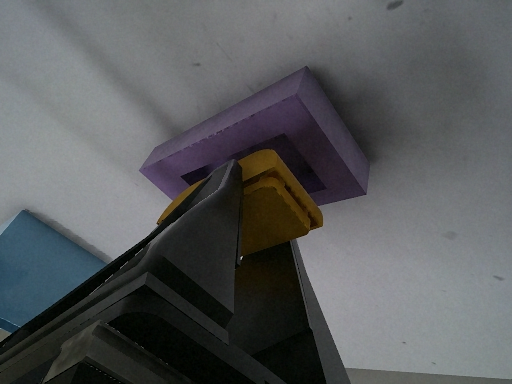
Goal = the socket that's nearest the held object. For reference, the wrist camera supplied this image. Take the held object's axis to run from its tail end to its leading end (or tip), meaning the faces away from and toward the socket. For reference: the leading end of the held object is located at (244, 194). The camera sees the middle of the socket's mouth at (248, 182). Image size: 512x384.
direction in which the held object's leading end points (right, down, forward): [0.20, -0.64, 0.74]
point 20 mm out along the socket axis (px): (234, 215)
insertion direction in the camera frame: [0.28, -0.73, 0.62]
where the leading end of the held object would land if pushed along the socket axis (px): (250, 180)
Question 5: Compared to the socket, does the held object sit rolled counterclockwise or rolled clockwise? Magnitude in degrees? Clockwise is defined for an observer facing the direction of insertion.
counterclockwise, 1 deg
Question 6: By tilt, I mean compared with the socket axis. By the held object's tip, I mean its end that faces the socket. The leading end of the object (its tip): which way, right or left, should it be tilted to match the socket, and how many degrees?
Right, 2°
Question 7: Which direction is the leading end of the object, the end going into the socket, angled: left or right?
left
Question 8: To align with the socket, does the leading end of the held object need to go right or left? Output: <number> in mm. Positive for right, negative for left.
-0.6
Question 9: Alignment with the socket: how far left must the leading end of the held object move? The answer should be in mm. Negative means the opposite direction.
0.6
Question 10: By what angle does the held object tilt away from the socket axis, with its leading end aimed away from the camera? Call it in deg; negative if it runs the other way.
10
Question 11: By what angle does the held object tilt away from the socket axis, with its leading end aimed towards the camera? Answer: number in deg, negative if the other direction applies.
-10
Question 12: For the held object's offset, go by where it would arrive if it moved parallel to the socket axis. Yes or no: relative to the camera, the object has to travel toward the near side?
No
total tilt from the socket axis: 10 deg
